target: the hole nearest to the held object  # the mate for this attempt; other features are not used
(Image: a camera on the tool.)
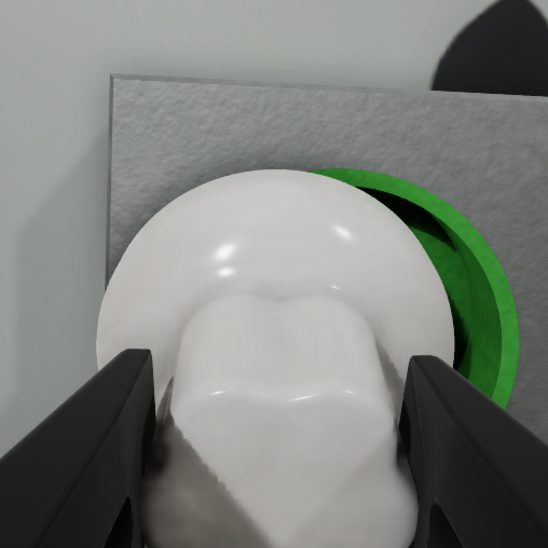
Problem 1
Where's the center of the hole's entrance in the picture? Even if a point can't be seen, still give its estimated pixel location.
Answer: (336,348)
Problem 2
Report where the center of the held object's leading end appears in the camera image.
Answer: (275,330)
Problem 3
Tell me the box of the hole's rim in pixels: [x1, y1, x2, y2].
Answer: [172, 185, 501, 502]
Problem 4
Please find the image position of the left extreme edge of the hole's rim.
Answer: (173,367)
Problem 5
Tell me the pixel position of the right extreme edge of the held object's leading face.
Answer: (442,311)
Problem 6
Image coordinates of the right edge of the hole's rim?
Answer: (501,330)
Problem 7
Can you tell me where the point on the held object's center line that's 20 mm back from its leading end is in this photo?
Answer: (276,409)
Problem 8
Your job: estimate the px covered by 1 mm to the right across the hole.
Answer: 6.4
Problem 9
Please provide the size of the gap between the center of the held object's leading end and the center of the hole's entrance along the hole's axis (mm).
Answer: 4.9
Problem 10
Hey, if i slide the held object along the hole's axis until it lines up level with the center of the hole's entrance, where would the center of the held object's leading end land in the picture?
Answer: (275,320)
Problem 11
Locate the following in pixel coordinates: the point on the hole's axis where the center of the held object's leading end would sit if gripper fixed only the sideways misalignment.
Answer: (339,360)
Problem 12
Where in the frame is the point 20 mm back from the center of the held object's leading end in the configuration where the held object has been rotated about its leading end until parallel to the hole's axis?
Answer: (274,384)
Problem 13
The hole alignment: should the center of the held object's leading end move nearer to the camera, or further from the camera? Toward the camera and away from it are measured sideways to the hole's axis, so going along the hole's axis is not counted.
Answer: Further
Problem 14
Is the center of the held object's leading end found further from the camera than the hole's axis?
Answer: No
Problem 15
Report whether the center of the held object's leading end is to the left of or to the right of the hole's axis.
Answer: Left
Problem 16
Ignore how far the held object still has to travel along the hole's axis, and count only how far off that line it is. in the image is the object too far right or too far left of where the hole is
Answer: too far left
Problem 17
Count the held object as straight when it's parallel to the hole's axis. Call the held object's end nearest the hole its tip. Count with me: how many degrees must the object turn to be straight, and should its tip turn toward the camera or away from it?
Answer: 9.6 degrees, away from the camera.
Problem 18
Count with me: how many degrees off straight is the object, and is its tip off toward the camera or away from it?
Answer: 9.6 degrees, toward the camera.
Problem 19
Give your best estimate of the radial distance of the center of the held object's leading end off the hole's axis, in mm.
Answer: 10.7
